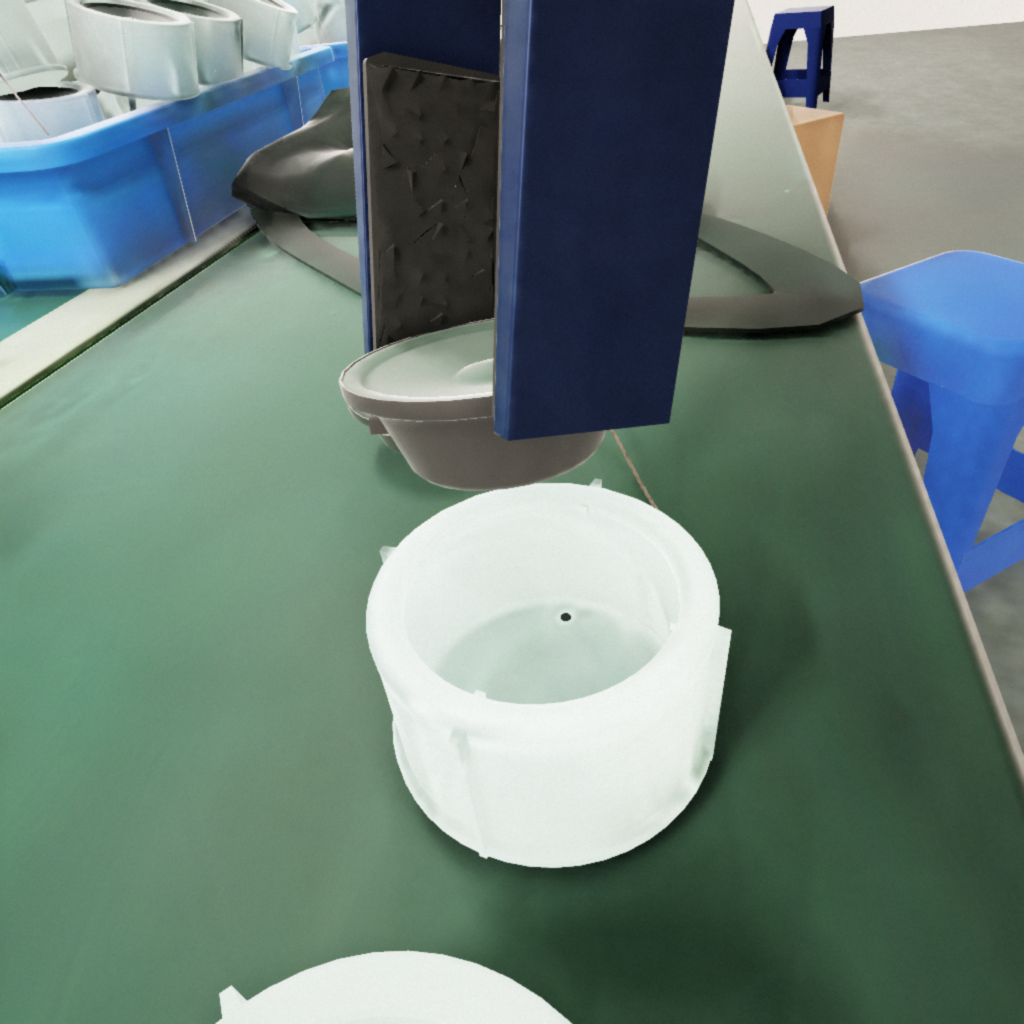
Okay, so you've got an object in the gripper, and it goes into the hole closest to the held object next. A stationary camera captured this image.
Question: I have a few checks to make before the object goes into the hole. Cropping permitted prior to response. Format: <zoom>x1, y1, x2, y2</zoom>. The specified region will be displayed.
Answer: <zoom>210, 260, 780, 830</zoom>
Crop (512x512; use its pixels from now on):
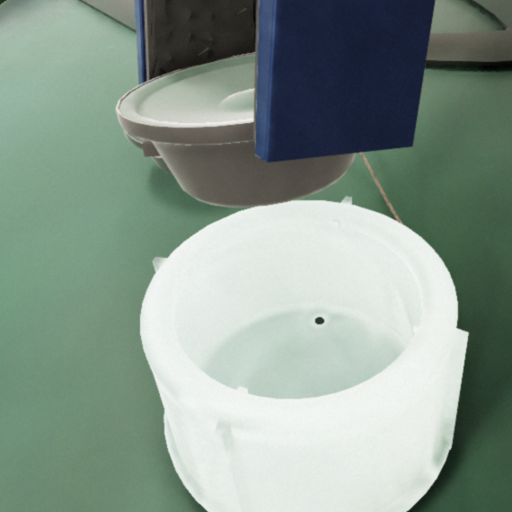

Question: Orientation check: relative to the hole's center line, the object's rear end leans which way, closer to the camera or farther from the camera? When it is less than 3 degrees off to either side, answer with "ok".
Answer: farther

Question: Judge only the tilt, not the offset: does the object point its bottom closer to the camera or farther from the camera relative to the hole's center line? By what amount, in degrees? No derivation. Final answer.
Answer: closer, 12 degrees
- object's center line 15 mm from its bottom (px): (256, 104)
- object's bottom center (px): (267, 176)
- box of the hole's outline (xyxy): [171, 215, 423, 396]
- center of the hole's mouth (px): (295, 292)
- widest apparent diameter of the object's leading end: 165 px
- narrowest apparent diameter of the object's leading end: 63 px
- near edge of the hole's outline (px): (308, 397)

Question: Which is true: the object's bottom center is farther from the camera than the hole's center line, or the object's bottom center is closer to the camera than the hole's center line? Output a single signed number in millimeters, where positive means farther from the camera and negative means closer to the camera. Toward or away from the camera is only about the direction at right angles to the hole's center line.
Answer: 15

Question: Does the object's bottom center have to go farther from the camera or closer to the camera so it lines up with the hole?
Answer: closer
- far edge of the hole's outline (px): (285, 215)
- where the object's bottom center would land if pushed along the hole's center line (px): (276, 244)
